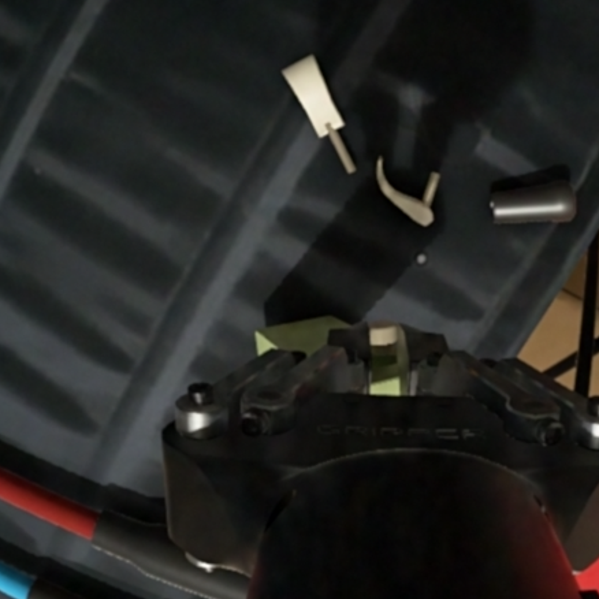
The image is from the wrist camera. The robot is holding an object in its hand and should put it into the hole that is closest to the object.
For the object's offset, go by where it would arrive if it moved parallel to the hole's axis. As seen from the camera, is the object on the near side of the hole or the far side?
near
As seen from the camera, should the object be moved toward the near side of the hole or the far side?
far
